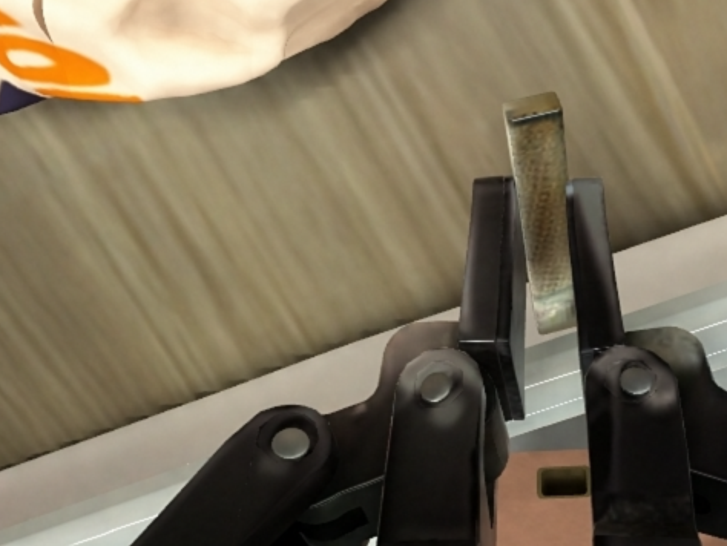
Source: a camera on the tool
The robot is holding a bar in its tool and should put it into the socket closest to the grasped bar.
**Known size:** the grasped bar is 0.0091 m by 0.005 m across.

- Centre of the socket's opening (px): [564, 482]
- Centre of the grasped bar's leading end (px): [557, 321]
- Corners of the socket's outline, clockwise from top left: [541, 469], [585, 467], [587, 494], [541, 496]
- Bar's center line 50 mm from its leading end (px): [537, 149]
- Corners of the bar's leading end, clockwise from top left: [533, 317], [575, 306], [582, 326], [539, 337]
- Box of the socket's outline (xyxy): [541, 467, 587, 496]
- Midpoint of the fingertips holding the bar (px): [544, 211]
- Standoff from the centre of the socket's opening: 60.1 mm
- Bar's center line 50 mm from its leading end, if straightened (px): [541, 123]

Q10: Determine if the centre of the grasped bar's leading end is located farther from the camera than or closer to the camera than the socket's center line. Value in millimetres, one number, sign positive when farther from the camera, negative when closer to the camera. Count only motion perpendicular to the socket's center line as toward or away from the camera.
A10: -2.4

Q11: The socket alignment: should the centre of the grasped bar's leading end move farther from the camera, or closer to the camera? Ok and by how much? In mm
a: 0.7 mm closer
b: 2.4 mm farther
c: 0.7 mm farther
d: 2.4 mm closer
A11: b

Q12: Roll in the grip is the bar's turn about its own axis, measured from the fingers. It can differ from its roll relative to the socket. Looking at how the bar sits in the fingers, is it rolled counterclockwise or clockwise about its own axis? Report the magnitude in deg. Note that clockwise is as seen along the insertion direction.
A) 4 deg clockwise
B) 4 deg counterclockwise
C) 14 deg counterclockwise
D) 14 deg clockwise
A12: C

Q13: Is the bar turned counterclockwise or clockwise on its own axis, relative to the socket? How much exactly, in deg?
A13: Counterclockwise, 13 deg

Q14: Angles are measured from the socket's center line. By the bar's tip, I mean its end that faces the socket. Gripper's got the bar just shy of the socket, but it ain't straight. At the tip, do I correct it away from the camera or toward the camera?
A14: Toward

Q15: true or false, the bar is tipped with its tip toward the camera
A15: false

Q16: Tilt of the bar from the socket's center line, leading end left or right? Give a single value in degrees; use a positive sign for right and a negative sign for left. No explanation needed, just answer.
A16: 1

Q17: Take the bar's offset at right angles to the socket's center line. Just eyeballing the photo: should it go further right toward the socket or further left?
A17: It should go further left.
